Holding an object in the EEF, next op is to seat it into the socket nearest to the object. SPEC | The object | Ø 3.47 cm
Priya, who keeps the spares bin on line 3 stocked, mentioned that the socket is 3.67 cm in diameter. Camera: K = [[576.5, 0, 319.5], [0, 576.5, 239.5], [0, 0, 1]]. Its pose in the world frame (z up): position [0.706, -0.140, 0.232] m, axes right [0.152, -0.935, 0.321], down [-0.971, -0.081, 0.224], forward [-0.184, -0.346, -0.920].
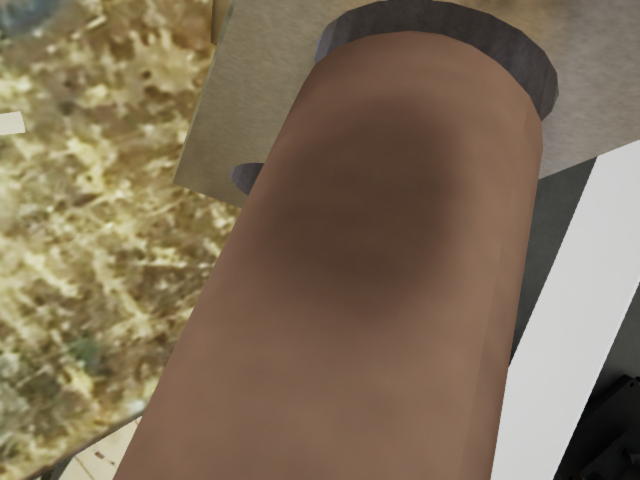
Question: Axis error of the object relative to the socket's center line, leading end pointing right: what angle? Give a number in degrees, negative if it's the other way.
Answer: 2
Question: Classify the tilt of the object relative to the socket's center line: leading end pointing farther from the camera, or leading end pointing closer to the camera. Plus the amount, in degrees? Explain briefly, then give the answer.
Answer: If it were straight, the object would be seen about 61° from end-on
It's seen about 45° from end-on
Its back end leans 61 - 45 = 16° closer to the camera, so its leading end points farther from the camera
Answer: farther, 16 deg
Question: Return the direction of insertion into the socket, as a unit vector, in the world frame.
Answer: [0.89, -0.27, -0.37]
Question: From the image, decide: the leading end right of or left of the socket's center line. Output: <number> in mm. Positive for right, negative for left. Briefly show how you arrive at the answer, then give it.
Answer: Leading end at (419, 118), socket at (430, 84)
Gap along the axis ≈ 7.1 mm
Pushed straight in, it lands at (430, 77)
Its miss has a component of 1.9 px left
Scale that way ≈ 6.63 px/mm
Offset = 1.9 / 6.63 = 0.3 mm
Answer: -0.3
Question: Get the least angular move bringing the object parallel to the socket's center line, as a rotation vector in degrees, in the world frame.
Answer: [0, -13, 9]
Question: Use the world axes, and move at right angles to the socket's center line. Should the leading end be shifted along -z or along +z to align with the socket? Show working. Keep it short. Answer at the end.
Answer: Move right ≈ 0.3 mm, along [-0.07, -0.88, 0.47]
Move farther from the camera ≈ 2.0 mm, along [-0.45, -0.39, -0.80]
z: 0.3 × 0.47 + 2.0 × -0.8 = -1.5 mm
Answer: -z
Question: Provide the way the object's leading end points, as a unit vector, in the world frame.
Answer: [0.74, -0.40, -0.55]
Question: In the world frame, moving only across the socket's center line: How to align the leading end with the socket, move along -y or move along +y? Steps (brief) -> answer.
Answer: Move right ≈ 0.3 mm, along [-0.07, -0.88, 0.47]
Move farther from the camera ≈ 2.0 mm, along [-0.45, -0.39, -0.80]
y: 0.3 × -0.88 + 2.0 × -0.39 = -1.0 mm
Answer: -y
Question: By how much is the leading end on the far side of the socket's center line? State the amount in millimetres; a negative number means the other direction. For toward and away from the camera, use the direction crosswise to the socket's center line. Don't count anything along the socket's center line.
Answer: -2.0
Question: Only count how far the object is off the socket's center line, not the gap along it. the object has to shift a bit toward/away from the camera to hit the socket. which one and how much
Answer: away, 2.0 mm
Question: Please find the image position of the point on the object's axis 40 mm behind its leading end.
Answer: (340, 367)
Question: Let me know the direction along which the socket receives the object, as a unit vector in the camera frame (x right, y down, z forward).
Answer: [0.27, -0.93, 0.27]
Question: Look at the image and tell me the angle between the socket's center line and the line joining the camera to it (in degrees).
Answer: 57 deg
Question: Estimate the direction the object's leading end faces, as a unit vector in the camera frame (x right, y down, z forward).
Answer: [0.31, -0.81, 0.51]
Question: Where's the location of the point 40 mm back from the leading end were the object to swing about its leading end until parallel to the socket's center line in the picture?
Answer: (350, 388)
